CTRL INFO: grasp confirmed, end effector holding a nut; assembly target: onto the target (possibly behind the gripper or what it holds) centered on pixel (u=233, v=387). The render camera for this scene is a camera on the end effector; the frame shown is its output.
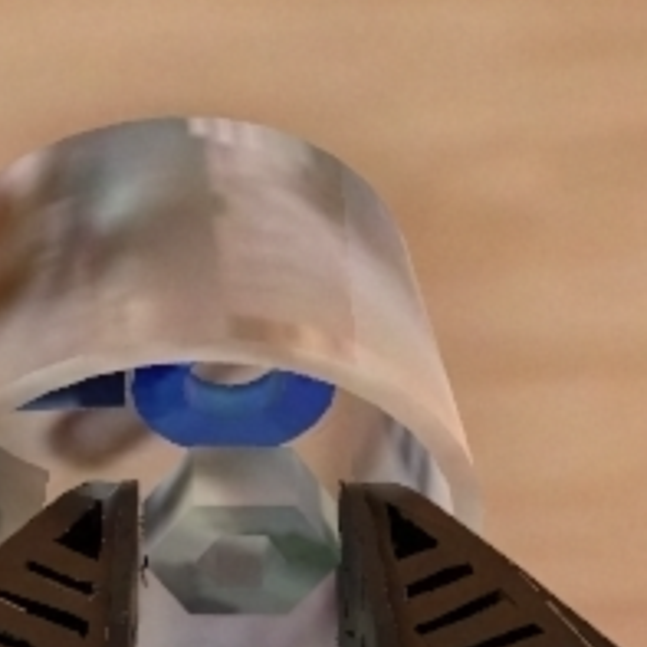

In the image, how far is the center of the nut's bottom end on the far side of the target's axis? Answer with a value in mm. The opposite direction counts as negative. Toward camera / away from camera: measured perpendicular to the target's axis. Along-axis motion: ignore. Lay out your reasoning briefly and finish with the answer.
Leading end at [239, 503], target at [233, 387]
Gap along the axis ≈ 19.1 mm
Pushed straight on, it lands at [227, 304]
Its miss has a component of 83.0 px nearer to the camera
Scale that way ≈ 9.28 px/mm
Offset = 83.0 / 9.28 = 8.9 mm
Answer: -8.9
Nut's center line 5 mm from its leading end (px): [241, 561]
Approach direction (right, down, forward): [-0.01, -0.67, 0.74]
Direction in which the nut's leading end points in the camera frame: [0.00, -0.66, 0.75]
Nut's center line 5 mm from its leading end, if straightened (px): [242, 562]
